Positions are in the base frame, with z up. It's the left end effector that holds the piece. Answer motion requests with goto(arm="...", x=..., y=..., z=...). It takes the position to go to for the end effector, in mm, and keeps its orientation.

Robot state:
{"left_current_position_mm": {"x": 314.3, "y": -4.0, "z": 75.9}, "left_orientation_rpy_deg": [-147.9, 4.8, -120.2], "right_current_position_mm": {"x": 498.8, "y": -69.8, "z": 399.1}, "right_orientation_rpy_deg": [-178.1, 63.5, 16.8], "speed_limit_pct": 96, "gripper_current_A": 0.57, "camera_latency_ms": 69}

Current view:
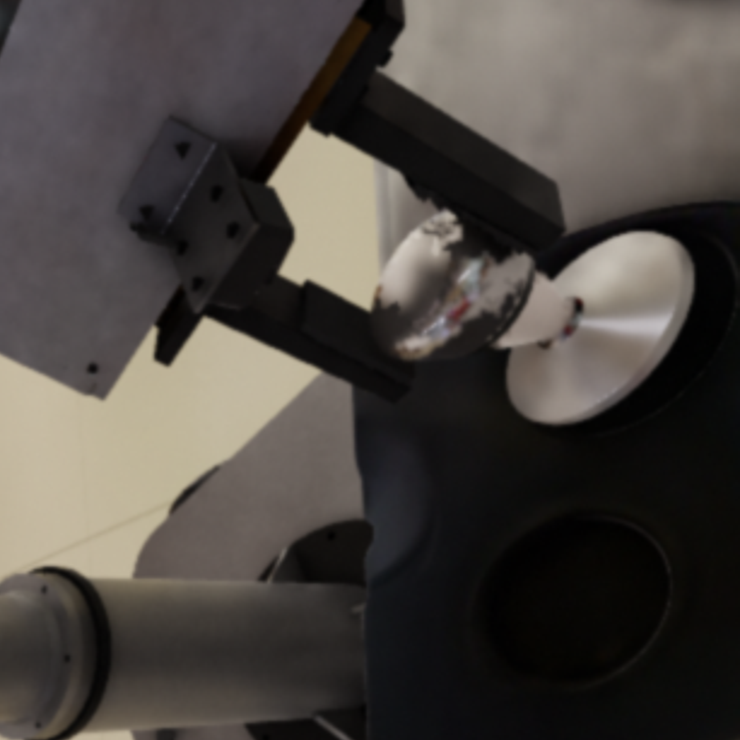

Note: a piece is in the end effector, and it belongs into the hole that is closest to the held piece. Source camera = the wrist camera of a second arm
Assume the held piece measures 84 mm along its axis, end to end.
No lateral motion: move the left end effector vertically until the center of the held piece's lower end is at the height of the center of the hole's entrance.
goto(arm="left", x=314.3, y=-4.0, z=66.9)

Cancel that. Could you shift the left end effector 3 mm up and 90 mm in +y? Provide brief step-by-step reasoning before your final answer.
Now at {"x": 314.3, "y": -4.0, "z": 75.9}
Move by {"x": 0.0, "y": 90.0, "z": 3.0}
x: 314.3 + 0.0 = 314.3
y: -4.0 + 90.0 = 86.0
z: 75.9 + 3.0 = 78.9
=> goto(arm="left", x=314.3, y=86.0, z=78.9)
